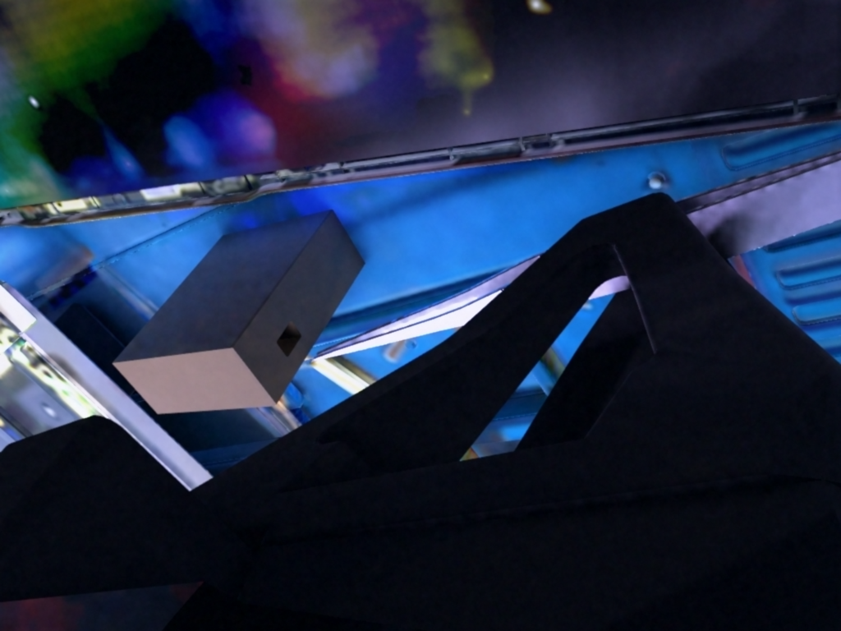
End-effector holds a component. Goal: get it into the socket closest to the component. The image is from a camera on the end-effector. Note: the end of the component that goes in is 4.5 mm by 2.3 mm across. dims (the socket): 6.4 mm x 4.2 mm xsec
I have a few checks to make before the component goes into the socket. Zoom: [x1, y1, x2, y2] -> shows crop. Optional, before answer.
[280, 240, 480, 440]
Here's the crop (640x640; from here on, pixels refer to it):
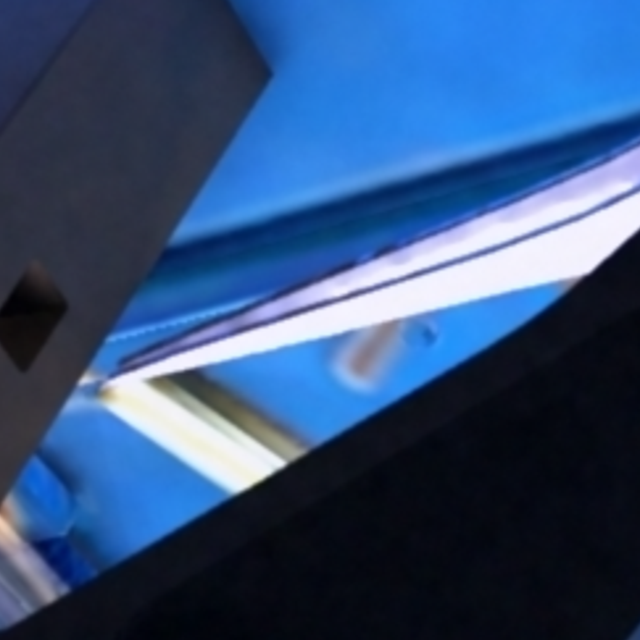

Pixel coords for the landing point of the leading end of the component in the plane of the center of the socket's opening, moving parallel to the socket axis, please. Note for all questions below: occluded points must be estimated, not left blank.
(111, 371)

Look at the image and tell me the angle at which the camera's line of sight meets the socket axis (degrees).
48°

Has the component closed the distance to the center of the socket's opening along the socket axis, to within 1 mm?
Yes

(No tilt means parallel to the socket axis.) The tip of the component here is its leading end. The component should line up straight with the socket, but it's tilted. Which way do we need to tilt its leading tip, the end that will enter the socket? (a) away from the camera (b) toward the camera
b

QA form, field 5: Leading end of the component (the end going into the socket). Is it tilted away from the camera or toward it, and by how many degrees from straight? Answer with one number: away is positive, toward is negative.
3°

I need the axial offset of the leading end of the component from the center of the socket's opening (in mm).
0 mm

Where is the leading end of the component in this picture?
(116, 371)

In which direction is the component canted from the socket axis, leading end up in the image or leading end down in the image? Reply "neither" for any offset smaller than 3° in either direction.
Down

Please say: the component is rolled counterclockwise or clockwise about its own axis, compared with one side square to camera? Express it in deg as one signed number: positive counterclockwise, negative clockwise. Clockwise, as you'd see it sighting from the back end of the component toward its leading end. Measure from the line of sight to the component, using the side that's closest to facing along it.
+30

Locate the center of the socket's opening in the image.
(29, 316)

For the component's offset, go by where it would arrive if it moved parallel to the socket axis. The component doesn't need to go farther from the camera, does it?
No, it doesn't.

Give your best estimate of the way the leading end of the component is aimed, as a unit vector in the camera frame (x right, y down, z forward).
[-0.78, 0.26, 0.57]

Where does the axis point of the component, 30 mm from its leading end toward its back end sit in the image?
(489, 249)

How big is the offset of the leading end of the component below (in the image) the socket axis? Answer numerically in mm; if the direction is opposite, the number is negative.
+4

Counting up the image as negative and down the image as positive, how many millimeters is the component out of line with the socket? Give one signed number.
+4 mm
